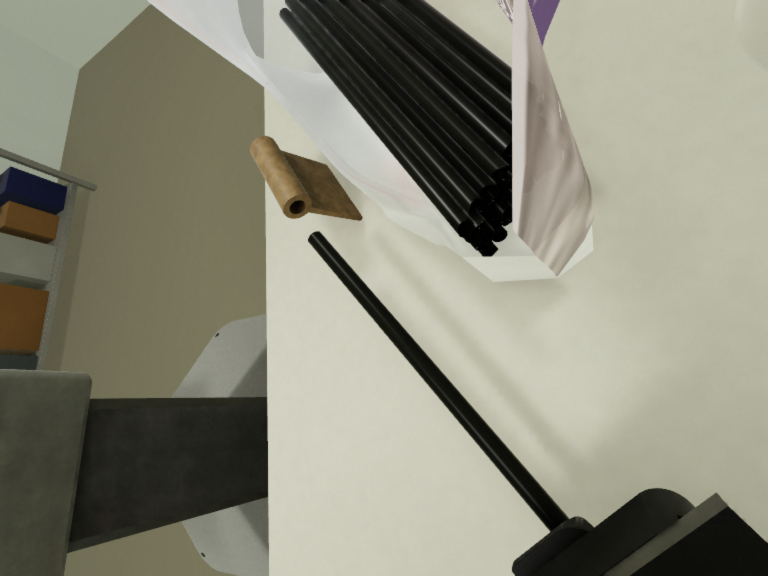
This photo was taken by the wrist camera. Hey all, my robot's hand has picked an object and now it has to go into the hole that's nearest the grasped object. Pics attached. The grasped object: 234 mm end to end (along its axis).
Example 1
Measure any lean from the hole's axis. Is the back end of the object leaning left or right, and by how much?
Right, 8°

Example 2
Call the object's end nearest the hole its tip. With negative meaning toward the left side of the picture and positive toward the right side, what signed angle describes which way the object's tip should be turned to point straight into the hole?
+8°

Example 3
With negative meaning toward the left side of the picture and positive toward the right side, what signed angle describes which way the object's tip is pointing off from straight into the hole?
-8°

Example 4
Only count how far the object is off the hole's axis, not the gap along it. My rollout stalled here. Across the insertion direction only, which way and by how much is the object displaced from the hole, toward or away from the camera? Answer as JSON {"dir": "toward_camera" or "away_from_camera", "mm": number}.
{"dir": "away_from_camera", "mm": 2}

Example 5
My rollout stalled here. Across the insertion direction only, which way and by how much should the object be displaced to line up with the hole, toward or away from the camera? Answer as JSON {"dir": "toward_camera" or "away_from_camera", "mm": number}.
{"dir": "toward_camera", "mm": 2}

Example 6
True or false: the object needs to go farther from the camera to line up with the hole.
False

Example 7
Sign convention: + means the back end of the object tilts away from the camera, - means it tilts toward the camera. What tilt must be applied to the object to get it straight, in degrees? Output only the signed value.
-2

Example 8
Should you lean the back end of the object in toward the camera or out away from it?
toward

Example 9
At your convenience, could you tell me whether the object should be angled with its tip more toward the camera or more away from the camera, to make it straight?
Away
